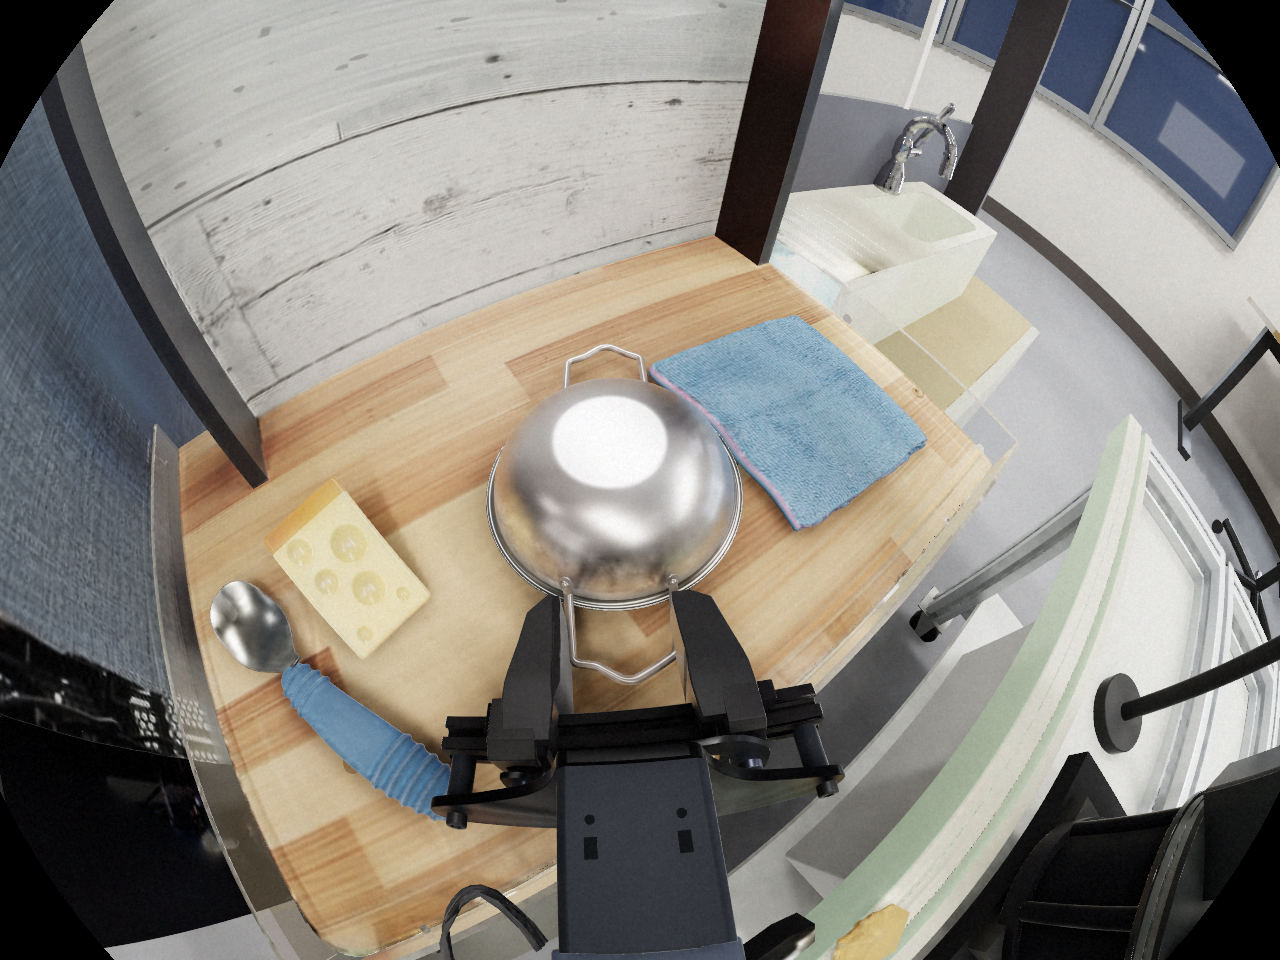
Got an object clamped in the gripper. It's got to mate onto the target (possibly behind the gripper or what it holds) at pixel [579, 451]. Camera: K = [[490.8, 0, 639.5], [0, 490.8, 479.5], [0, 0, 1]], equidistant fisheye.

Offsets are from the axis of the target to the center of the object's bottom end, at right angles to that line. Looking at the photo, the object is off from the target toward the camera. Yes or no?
Yes
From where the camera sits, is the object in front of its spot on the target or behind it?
in front
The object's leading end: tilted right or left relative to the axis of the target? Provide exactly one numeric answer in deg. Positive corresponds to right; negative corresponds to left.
+5
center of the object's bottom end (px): (619, 485)
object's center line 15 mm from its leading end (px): (618, 462)
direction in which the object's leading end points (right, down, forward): [0.00, 0.54, 0.84]
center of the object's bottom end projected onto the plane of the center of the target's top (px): (617, 505)
